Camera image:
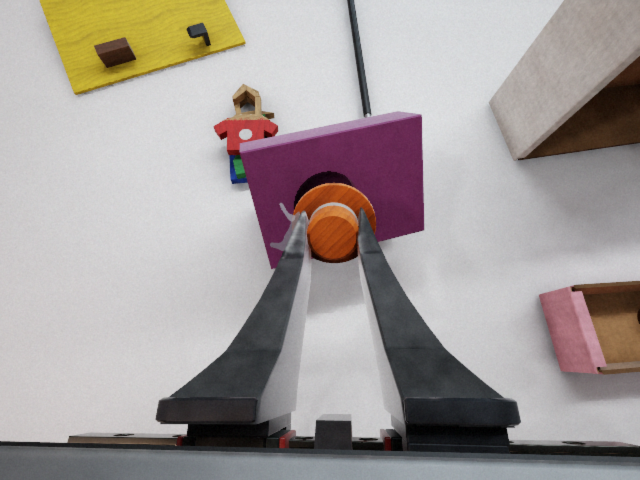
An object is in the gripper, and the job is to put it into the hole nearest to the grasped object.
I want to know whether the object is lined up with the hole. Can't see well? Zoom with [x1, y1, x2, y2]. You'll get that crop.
[210, 100, 400, 290]
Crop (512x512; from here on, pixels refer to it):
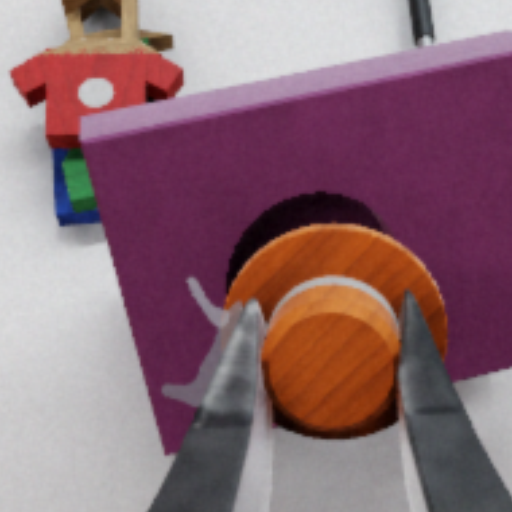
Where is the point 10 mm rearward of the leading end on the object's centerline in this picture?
x=332, y=356
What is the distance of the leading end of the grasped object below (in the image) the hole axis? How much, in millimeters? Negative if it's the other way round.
-5
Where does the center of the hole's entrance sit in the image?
x=315, y=282
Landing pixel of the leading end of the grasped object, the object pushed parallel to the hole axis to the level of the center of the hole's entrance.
x=285, y=262
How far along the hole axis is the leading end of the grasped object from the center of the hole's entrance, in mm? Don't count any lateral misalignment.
39 mm
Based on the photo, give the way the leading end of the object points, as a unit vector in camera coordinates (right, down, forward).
[0.06, -0.40, 0.92]
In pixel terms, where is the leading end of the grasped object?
x=333, y=332
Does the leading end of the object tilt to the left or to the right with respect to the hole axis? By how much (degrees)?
16° right
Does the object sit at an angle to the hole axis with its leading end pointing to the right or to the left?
Right
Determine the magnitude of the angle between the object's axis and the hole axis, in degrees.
16
